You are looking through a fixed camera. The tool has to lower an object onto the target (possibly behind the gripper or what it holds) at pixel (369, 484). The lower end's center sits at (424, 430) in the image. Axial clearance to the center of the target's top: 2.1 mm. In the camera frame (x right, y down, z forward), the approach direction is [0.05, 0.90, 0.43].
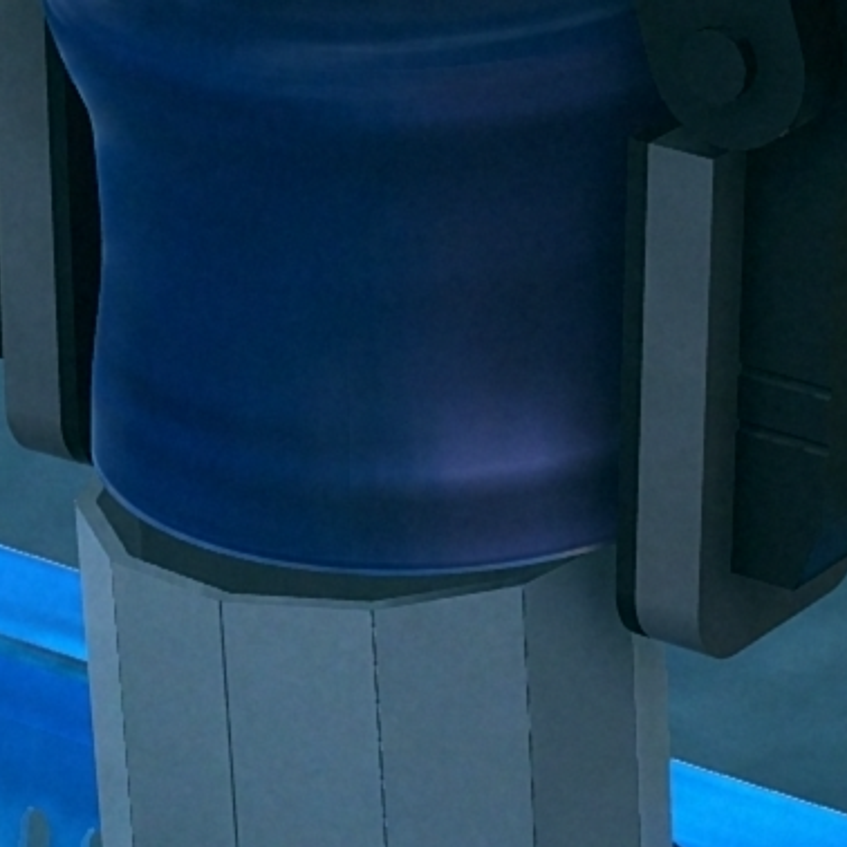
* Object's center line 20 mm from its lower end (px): (414, 166)
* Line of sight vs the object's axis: 66°
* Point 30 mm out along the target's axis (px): (345, 82)
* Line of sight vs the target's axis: 66°
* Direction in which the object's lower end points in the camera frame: [0.04, 0.90, 0.44]
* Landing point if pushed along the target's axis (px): (426, 457)
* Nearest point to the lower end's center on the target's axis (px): (367, 458)
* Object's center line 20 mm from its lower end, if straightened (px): (410, 165)

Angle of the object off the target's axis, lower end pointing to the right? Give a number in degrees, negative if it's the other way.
-1

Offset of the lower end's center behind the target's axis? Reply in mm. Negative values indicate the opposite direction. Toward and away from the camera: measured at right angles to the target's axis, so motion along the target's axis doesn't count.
4.2
